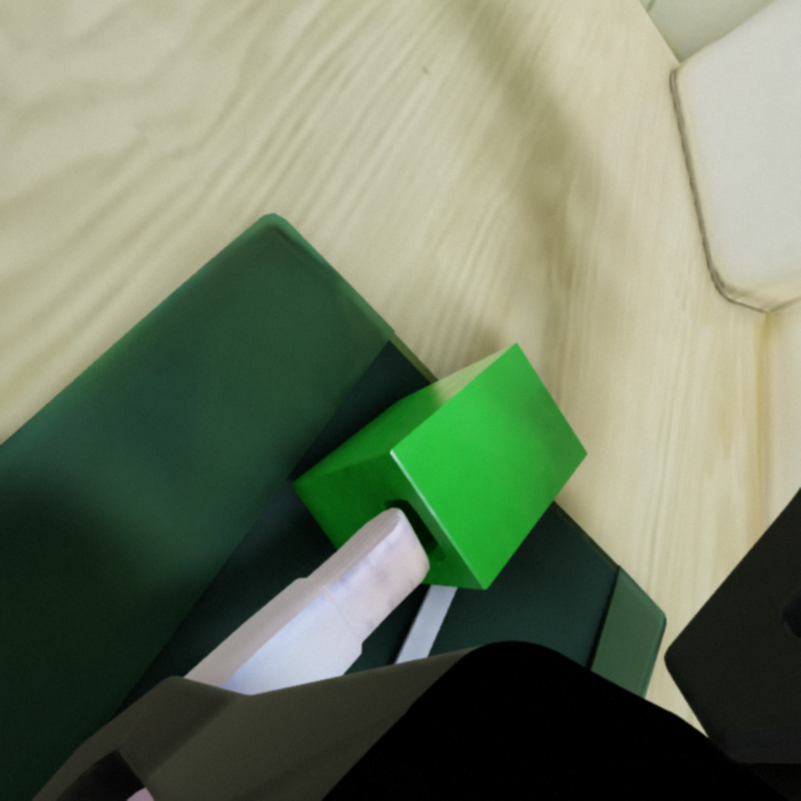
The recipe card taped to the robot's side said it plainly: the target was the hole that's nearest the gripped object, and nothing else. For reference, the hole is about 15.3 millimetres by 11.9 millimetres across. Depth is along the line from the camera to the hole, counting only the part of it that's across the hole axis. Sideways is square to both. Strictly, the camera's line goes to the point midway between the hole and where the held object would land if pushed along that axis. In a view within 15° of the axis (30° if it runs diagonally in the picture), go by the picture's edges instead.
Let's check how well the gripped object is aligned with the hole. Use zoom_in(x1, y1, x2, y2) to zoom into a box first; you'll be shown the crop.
zoom_in(140, 441, 500, 801)
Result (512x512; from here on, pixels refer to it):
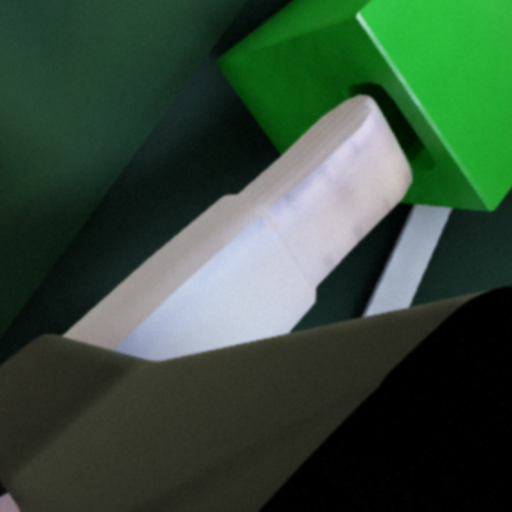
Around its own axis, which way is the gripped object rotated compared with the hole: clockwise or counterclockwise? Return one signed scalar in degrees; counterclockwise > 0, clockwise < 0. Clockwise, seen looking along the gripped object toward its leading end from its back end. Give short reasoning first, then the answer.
Across its leading end, its midline runs from (363, 94) to (405, 170)
Matched to the hole, that would run from (359, 94) to (410, 171)
So it's rolled about 10° clockwise
=> -10
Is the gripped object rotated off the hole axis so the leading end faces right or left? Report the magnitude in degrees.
2° right
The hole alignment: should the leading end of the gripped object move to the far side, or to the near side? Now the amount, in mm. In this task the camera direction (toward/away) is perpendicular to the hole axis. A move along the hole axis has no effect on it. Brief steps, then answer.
Leading end at (385, 133), hole at (387, 127)
Gap along the axis ≈ 1.9 mm
Pushed straight in, it lands at (393, 124)
Its miss has a component of 7.0 px to the near side
Scale that way ≈ 3.18 px/mm
Offset = 7.0 / 3.18 = 2.2 mm
=> 2.2 mm to the far side
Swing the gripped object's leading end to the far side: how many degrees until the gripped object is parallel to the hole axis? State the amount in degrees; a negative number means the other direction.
+1
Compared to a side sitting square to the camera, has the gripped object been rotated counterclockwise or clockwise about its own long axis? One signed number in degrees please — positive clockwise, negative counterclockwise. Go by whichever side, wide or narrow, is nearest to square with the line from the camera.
+30
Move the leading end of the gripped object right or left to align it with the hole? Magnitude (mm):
0.3 mm left
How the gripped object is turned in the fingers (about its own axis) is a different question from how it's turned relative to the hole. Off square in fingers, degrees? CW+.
+4°
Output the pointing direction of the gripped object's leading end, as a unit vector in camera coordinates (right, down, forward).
[0.68, -0.49, 0.55]
